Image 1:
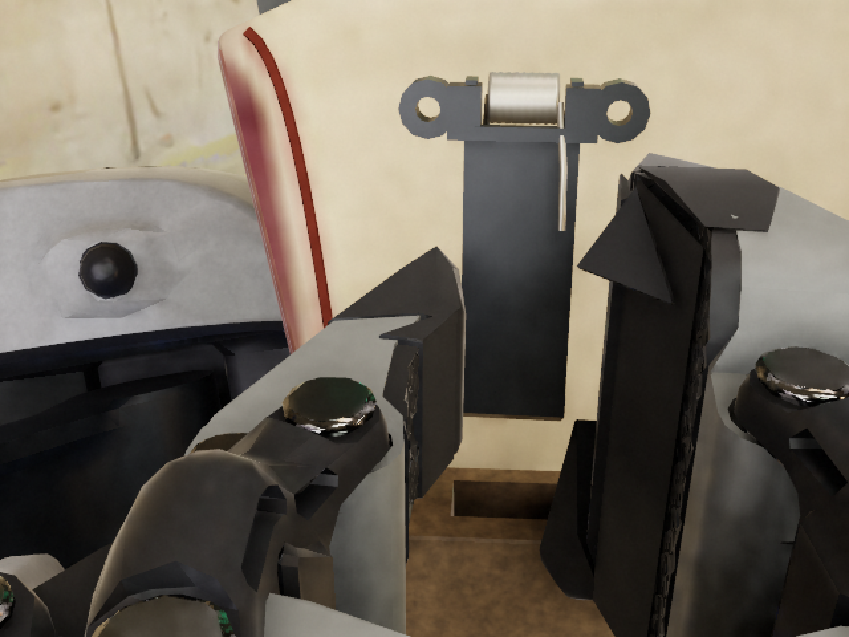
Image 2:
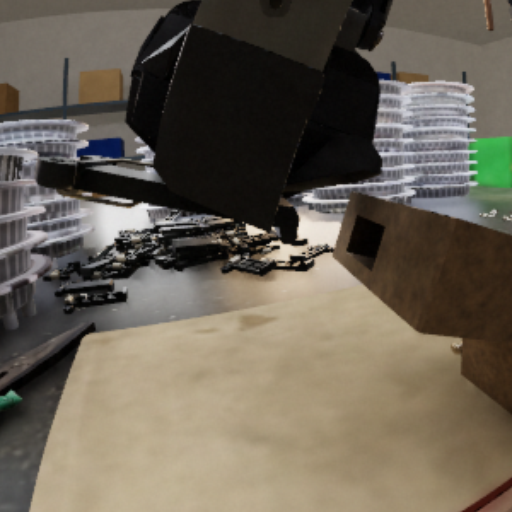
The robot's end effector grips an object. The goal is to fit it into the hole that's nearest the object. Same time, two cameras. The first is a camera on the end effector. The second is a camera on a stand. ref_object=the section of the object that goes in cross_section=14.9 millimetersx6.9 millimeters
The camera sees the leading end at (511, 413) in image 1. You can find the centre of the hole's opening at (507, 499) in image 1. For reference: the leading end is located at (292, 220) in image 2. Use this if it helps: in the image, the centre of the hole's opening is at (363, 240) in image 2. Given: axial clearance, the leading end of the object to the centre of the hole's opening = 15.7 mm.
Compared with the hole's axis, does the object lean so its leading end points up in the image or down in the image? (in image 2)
Up
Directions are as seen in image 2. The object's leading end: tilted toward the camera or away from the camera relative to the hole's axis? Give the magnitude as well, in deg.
Toward, 1°
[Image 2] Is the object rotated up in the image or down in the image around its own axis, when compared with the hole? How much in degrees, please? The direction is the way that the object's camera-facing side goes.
Down, 1°
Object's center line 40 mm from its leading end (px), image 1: (521, 140)
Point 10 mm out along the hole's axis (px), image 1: (509, 445)
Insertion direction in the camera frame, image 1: [0.02, 0.89, 0.45]
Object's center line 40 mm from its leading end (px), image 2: (99, 184)
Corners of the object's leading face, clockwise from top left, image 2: (291, 199), (302, 209), (295, 245), (285, 230)
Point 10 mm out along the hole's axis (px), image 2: (319, 228)
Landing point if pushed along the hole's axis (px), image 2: (363, 239)
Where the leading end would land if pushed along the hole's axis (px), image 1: (509, 500)
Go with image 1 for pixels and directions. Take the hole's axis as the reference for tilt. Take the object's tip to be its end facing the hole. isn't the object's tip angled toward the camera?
yes
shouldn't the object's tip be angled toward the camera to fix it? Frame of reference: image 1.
no
